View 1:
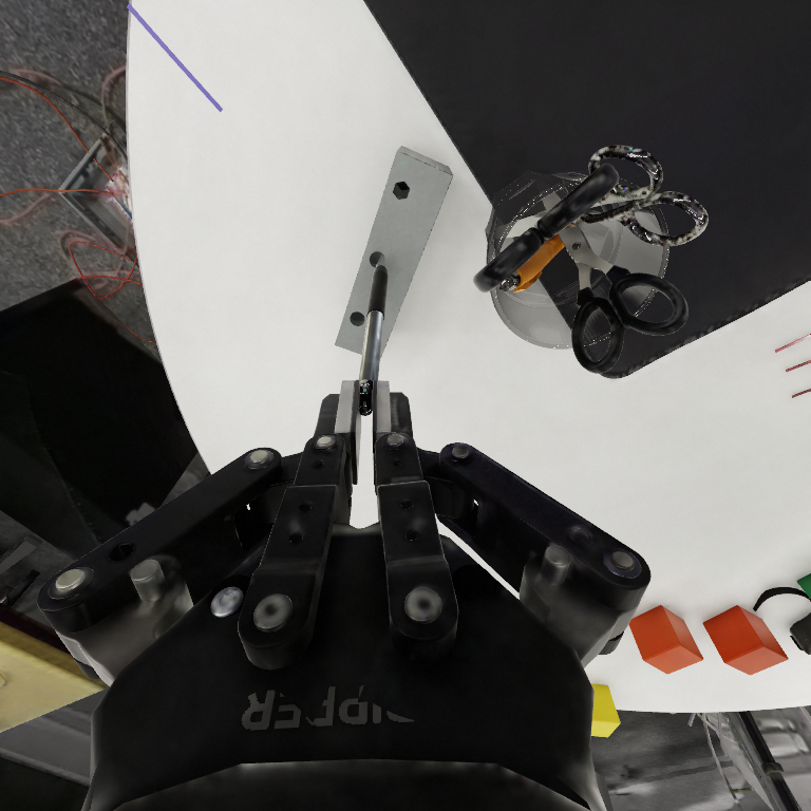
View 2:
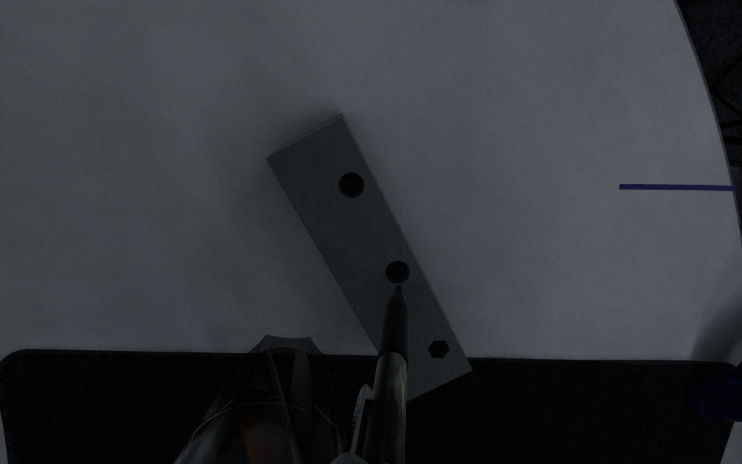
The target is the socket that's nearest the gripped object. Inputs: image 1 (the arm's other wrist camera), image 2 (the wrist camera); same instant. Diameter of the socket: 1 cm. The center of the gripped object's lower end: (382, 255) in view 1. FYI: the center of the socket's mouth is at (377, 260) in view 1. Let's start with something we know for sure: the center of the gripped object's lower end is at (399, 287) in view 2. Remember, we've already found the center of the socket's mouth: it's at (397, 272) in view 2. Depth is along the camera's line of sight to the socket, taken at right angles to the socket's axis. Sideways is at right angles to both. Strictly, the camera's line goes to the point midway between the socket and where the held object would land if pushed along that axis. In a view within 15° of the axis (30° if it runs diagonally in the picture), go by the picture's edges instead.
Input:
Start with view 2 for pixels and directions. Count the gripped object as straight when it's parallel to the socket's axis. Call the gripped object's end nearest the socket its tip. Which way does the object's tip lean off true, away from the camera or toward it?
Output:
Away
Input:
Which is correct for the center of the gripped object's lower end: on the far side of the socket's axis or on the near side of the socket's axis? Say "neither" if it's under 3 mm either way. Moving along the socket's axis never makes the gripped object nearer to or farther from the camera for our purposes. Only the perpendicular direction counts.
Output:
Far side
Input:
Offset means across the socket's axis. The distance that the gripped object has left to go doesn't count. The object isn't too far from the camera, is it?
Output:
Yes, it is.
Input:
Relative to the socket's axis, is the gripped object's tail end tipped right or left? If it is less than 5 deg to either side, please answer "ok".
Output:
Left
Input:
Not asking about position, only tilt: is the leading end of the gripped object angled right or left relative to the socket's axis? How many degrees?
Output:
Right, 6 deg
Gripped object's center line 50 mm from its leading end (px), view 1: (377, 298)
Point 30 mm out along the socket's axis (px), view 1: (372, 274)
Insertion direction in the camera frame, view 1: [0.04, -0.55, 0.83]
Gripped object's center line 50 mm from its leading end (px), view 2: (394, 337)
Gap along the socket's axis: 4 mm
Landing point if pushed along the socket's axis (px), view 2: (398, 283)
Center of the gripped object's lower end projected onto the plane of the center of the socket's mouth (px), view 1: (383, 254)
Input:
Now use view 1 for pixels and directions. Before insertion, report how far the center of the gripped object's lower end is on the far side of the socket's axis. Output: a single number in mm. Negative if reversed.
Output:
-5
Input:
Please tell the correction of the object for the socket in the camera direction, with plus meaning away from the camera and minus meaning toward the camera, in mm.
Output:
+5 mm
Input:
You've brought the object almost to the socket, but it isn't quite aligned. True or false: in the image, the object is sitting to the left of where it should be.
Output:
False
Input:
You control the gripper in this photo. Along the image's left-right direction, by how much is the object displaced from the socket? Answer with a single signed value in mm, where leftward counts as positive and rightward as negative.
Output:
-2 mm
